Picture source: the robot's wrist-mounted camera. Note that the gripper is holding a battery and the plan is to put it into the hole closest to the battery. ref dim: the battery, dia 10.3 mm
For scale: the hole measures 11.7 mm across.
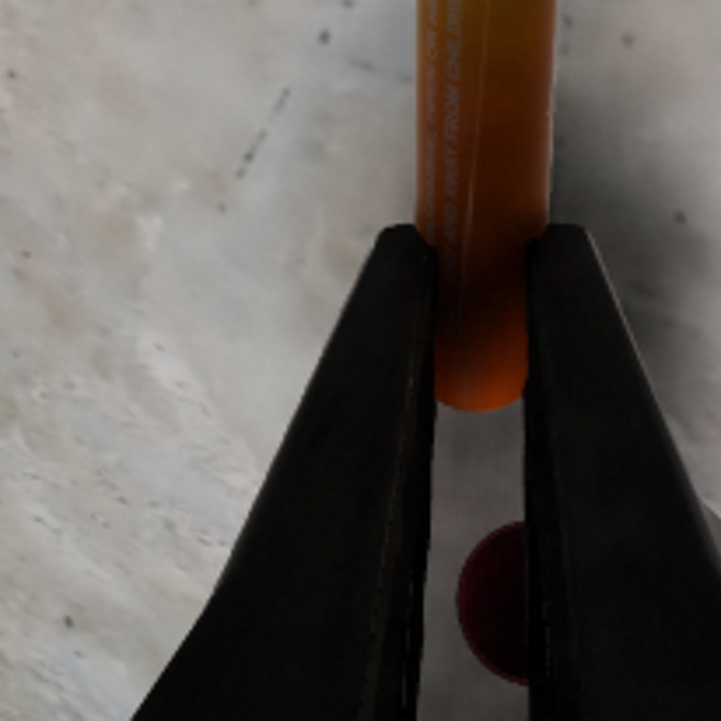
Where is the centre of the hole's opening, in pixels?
(534, 598)
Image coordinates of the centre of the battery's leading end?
(477, 369)
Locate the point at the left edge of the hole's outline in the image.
(462, 594)
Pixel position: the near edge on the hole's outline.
(532, 680)
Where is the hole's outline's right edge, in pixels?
(606, 602)
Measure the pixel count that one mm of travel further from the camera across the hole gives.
13.1
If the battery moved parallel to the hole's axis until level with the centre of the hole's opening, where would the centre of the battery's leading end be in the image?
(471, 554)
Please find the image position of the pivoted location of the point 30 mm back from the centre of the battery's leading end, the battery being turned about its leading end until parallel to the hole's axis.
(487, 44)
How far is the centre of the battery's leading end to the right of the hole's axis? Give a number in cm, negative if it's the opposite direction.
-0.53
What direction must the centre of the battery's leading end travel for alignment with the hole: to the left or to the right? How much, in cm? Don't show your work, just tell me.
right, 0.53 cm
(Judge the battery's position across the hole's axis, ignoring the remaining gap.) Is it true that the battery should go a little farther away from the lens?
No
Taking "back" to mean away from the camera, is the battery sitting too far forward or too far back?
too far back
